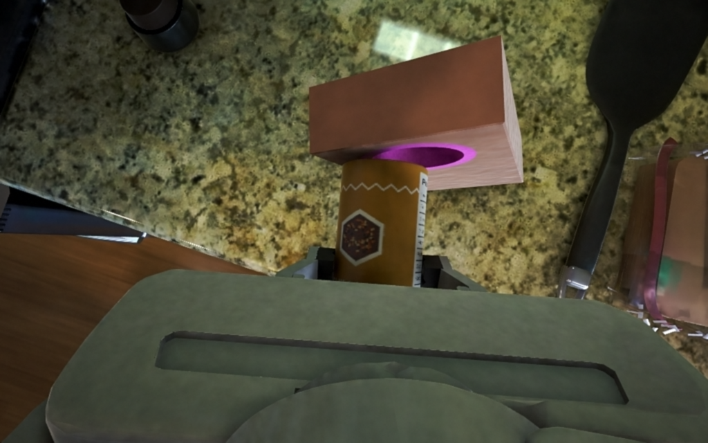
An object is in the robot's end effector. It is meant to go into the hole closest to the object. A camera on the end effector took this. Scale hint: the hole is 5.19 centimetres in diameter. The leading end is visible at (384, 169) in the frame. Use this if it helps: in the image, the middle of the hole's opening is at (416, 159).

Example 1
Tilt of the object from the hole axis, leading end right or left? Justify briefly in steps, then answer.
Leading end at (384, 169)
50 mm back along its center line: (378, 257)
If it were straight, that would be at (386, 258)
The difference has a component of 8.6 px left
At about 1.8 px/mm, that's 8.6 / 1.8 = 4.8 mm
Its rear end leans asin(4.8 / 50) = 6° that way, so its leading end points right
So: right
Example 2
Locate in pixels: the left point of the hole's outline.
(371, 161)
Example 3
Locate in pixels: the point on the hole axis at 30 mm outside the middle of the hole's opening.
(418, 211)
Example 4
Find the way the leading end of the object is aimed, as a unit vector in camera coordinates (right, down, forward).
[0.08, -0.99, 0.06]
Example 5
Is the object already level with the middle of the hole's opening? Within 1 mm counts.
no
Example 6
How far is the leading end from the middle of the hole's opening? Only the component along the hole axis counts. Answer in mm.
6.0 mm
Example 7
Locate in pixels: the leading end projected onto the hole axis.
(416, 169)
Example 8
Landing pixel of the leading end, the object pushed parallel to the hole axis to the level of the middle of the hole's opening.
(384, 158)
